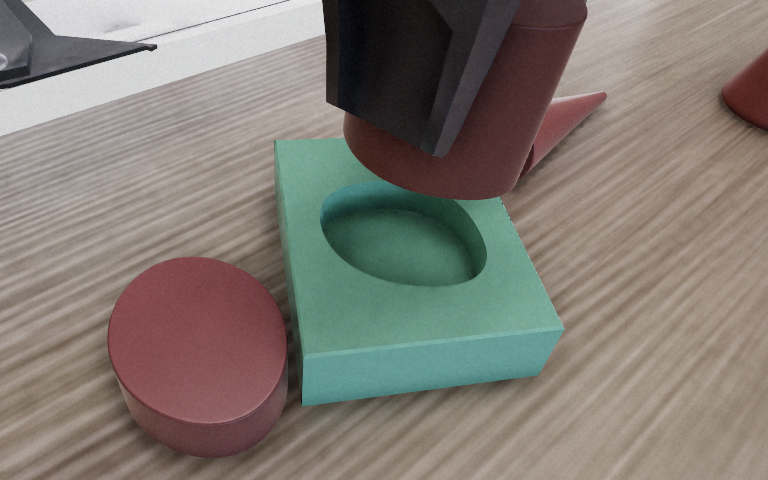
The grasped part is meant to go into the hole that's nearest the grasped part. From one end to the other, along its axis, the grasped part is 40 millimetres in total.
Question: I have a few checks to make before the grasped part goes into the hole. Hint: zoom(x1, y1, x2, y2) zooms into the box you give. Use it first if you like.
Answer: zoom(240, 0, 600, 360)
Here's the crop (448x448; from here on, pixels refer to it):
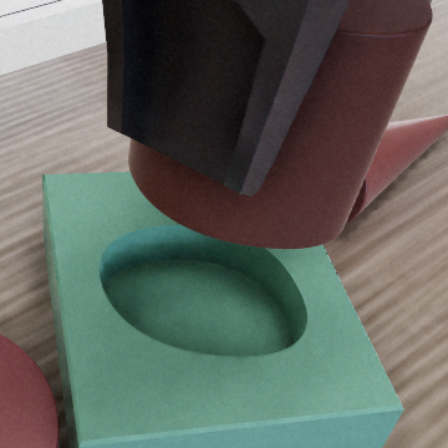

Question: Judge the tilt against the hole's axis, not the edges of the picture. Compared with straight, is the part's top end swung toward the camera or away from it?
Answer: The top end is swung toward the camera.
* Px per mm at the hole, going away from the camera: 3.6
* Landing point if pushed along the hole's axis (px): (216, 267)

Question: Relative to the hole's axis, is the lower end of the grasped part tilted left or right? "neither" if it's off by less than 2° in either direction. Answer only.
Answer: Left

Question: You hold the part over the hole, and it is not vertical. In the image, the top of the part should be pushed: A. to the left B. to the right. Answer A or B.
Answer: A
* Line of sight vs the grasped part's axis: 52°
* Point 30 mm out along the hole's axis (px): (226, 159)

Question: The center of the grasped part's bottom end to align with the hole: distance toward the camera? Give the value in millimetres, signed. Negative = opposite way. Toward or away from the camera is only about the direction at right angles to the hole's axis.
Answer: 6.0

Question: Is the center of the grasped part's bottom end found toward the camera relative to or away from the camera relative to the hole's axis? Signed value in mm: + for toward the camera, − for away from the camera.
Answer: -6.0
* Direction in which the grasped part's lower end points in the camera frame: [-0.17, 0.65, 0.74]
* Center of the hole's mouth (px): (201, 286)
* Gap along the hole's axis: 20.6 mm
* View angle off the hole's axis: 45°
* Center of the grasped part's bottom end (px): (233, 186)
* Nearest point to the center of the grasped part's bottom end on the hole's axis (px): (217, 204)
